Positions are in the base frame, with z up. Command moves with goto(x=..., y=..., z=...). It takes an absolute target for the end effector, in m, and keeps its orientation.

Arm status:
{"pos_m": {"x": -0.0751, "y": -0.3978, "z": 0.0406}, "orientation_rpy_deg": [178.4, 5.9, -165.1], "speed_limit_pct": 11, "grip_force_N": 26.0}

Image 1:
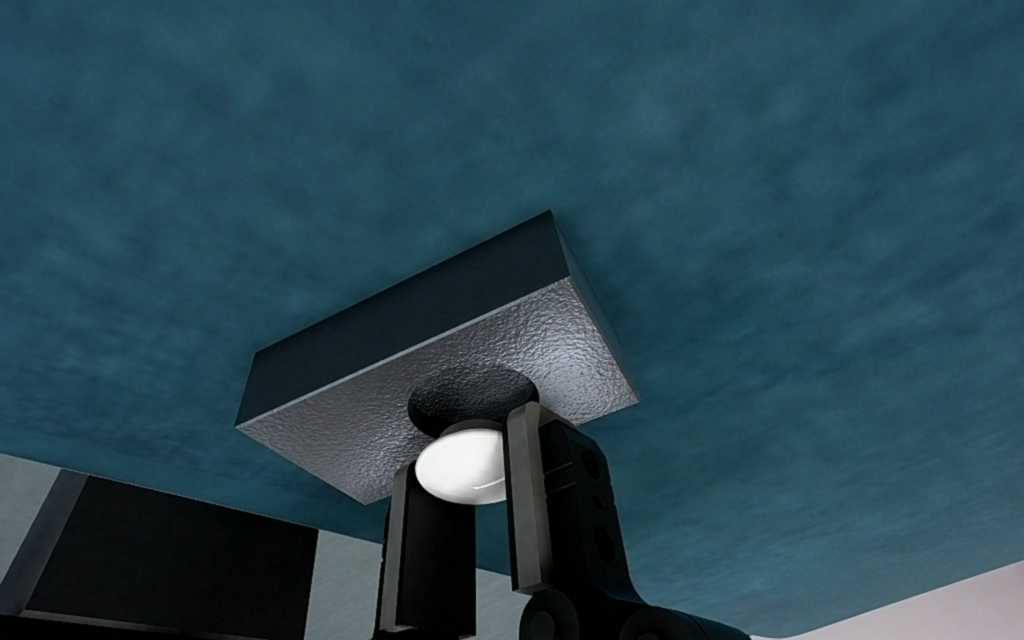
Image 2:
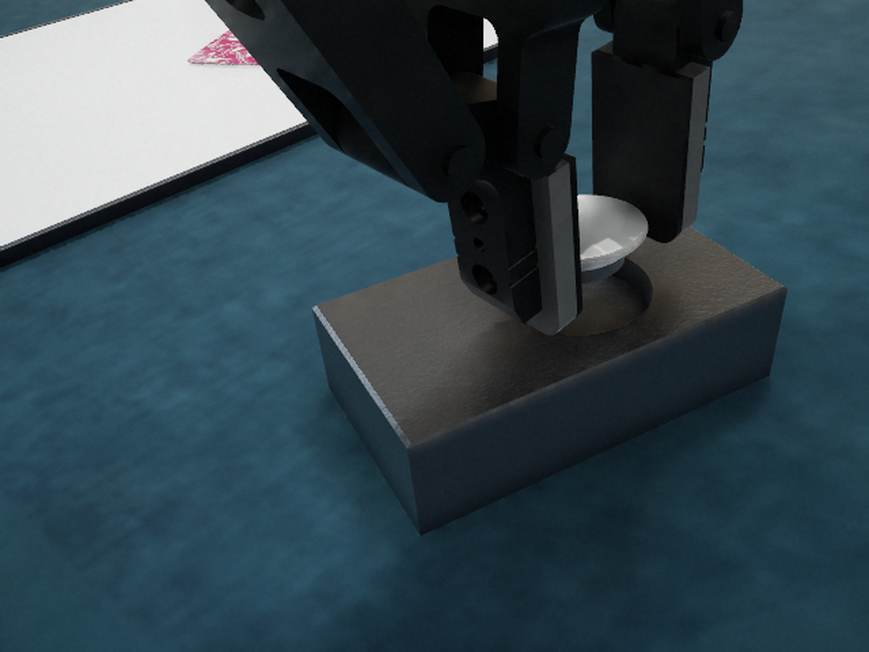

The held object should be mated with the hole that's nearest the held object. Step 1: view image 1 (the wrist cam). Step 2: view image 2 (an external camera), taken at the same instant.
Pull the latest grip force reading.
26.0 N

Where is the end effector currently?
{"x": -0.0751, "y": -0.3978, "z": 0.0406}
